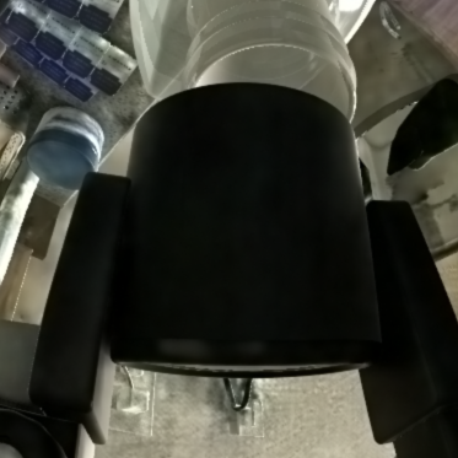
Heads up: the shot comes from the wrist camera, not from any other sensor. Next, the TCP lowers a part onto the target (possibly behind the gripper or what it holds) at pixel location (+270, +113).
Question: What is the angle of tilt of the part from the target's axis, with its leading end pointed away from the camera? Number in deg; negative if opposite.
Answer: -12.4

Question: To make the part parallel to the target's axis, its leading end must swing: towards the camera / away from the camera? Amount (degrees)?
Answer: away, 12.4°

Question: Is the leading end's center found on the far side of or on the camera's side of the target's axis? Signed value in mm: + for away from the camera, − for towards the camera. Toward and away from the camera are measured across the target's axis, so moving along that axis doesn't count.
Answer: 2.5

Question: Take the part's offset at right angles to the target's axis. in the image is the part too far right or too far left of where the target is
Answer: too far left

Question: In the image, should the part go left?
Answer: No

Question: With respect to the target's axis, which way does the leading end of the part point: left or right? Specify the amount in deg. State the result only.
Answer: right, 2.1°

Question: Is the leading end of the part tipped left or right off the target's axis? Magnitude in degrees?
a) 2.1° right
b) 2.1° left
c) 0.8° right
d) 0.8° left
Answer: a

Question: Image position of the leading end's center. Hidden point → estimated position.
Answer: (243, 149)

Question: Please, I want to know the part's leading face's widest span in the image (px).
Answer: 221 px

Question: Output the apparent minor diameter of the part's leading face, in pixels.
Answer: 116 px

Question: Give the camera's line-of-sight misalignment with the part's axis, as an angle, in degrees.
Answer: 58.8°

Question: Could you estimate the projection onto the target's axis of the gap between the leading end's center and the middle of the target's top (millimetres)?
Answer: 7.3 mm

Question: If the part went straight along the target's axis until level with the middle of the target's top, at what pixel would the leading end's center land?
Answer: (243, 123)
